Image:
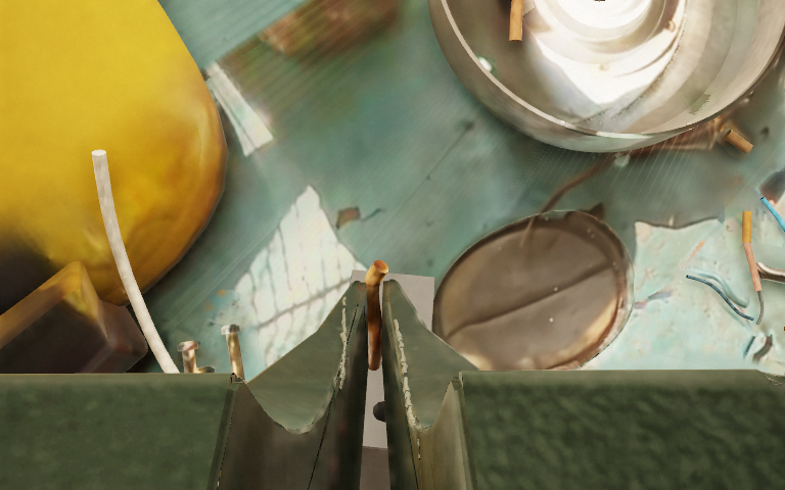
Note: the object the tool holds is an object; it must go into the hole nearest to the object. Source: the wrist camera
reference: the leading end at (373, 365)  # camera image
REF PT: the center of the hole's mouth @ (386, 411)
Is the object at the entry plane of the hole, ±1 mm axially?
No
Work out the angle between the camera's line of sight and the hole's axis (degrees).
35
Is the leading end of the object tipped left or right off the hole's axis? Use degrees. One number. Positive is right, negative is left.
+1
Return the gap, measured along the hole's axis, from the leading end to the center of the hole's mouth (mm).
23.1
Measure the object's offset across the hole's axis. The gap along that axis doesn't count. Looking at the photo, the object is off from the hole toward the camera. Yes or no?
Yes
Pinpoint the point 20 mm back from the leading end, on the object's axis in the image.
(373, 308)
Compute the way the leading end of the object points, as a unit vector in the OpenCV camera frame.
[-0.02, 0.76, 0.64]
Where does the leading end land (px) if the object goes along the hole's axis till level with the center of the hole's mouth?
(371, 420)
